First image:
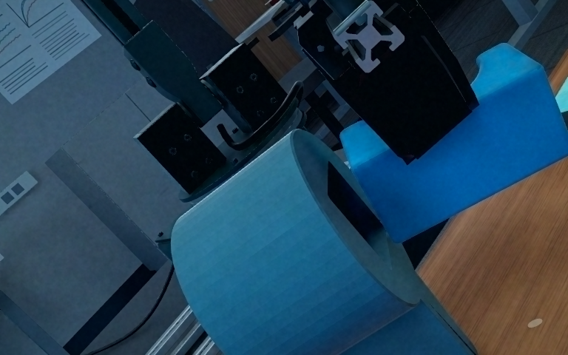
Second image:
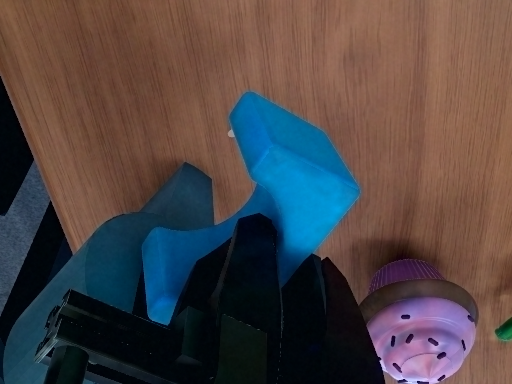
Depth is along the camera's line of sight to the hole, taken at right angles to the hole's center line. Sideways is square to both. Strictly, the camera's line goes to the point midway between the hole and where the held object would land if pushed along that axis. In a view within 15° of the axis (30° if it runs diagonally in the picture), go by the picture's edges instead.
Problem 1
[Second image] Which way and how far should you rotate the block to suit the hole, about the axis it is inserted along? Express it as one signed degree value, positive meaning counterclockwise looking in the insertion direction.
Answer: -8°
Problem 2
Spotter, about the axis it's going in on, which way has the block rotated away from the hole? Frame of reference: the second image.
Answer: Counterclockwise
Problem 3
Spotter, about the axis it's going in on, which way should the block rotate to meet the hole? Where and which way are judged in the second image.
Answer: Clockwise
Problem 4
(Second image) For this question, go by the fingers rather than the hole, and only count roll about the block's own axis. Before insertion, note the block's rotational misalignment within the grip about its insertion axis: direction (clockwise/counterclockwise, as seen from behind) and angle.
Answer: Counterclockwise, 7°
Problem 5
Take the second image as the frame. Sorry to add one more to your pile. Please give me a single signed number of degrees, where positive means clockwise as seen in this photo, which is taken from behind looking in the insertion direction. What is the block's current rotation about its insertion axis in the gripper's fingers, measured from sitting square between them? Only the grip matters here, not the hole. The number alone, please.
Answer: -7
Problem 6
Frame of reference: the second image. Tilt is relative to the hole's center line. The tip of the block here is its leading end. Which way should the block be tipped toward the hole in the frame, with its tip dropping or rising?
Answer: rising
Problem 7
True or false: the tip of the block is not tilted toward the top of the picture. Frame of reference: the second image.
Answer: True
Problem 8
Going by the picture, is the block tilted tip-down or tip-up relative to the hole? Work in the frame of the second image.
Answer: tip-down
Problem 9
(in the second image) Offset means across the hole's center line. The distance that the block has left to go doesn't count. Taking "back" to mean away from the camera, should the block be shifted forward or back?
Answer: back
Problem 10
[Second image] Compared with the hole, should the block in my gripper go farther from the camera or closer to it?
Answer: It should go farther from the camera.
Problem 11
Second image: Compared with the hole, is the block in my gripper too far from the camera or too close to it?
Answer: It's too close to the camera.
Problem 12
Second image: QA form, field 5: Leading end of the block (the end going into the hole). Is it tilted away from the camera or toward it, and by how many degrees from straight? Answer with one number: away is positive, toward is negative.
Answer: -7°
